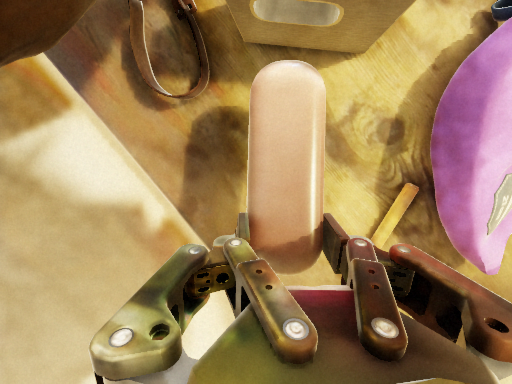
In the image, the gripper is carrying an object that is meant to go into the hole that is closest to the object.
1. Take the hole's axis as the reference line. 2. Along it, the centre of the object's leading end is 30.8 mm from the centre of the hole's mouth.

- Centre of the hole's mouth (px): [295, 12]
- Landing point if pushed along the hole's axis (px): [295, 14]

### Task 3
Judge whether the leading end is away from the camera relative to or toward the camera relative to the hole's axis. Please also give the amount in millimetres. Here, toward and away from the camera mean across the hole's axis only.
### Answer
Away, 1.9 mm
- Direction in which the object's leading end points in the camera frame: [0.03, -1.00, 0.03]

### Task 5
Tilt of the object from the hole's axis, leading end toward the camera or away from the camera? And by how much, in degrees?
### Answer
Away, 15°

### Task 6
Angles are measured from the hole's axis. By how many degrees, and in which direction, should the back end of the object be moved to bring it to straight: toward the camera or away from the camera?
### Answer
15°, away from the camera
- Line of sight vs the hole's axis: 68°
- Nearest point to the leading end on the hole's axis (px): [288, 64]
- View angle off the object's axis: 62°

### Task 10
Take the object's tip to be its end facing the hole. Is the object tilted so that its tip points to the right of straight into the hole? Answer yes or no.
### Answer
no

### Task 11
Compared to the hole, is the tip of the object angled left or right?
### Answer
Left.
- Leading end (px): [288, 65]
